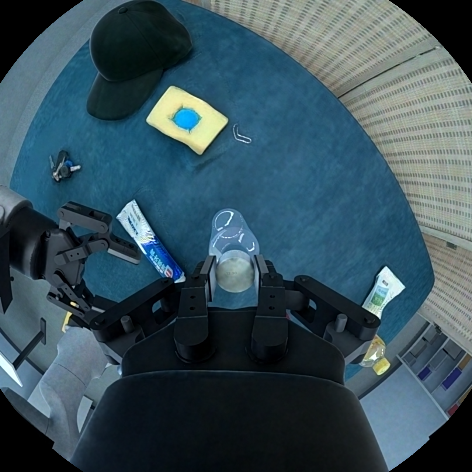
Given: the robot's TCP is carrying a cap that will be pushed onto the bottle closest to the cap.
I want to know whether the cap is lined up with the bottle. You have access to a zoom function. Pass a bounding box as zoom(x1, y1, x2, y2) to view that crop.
zoom(200, 200, 300, 300)
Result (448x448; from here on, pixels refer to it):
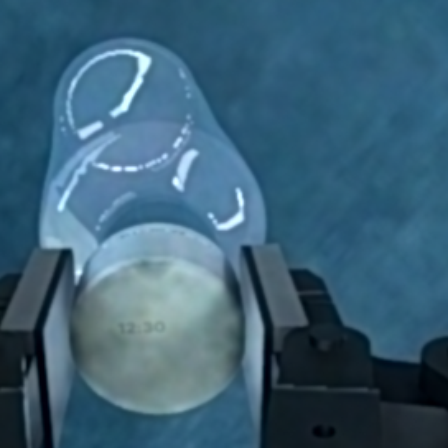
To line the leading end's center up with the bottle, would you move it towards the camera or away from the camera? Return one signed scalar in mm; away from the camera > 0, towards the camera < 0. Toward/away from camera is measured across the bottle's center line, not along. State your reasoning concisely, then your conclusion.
Leading end at [158, 298], bottle at [163, 276]
Gap along the axis ≈ 15.8 mm
Pushed straight on, it lands at [152, 267]
Its miss has a component of 11.5 px towards the camera
Scale that way ≈ 4.36 px/mm
Offset = 11.5 / 4.36 = 2.6 mm
So: 2.6
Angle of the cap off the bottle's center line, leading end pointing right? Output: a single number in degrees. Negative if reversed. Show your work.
Leading end at [158, 298]
10 mm back along its center line: [157, 322]
If it were straight, that would be at [162, 322]
The difference has a component of 4.8 px left
At about 5.51 px/mm, that's 4.8 / 5.51 = 0.9 mm
Its back end leans asin(0.9 / 10) = 5° that way, so its leading end points right
So: 5
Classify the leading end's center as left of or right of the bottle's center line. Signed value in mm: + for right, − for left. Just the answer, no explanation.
-1.7
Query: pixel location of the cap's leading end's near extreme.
[144, 223]
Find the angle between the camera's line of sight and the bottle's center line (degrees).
24°
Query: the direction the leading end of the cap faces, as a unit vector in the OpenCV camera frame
[0.01, -0.29, 0.96]
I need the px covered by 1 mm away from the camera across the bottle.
4.3
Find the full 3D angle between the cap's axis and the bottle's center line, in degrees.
5°
